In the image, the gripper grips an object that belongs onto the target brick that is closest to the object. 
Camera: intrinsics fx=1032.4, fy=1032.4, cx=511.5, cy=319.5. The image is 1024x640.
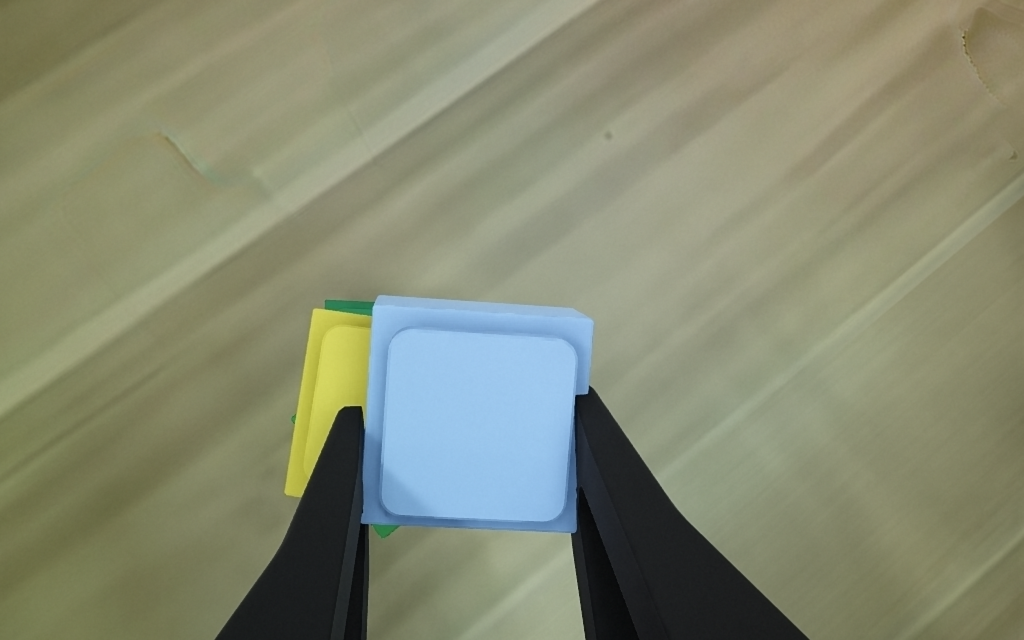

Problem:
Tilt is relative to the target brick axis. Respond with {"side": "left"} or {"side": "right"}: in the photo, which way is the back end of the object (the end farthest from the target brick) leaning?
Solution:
{"side": "left"}
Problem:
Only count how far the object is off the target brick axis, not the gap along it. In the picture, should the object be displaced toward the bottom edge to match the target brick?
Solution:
Yes
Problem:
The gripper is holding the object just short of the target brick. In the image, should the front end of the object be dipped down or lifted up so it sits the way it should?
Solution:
down
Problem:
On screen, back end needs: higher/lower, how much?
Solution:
Higher, 13°
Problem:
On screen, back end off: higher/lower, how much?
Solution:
Lower, 13°
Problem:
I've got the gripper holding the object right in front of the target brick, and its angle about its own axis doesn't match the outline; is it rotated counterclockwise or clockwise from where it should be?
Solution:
It's rotated 4° counterclockwise from where it should be.
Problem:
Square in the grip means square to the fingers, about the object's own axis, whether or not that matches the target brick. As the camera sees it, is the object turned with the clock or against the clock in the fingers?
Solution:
with
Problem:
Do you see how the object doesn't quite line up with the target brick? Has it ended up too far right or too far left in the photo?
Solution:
It's ended up too far right.
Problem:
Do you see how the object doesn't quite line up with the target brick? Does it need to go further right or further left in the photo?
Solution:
It needs to go further left.
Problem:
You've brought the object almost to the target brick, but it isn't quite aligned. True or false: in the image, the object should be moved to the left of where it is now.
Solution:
True
